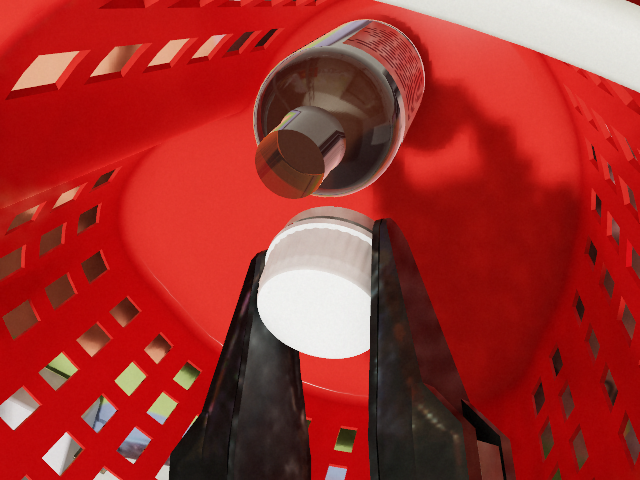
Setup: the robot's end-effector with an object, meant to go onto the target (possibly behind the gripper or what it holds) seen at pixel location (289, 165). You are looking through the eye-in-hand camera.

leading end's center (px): [338, 253]
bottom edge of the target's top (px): [290, 199]
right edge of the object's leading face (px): [399, 260]
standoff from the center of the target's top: 17 mm
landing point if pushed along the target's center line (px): [357, 214]
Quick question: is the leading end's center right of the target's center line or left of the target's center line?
right
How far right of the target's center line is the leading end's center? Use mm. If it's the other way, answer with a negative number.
+14
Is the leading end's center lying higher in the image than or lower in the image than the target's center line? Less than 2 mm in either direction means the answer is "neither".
lower
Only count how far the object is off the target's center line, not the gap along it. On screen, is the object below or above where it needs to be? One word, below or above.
below
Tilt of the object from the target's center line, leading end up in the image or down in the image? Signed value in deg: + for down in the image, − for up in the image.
-14
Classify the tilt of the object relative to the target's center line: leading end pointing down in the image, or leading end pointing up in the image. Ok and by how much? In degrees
14 degrees up
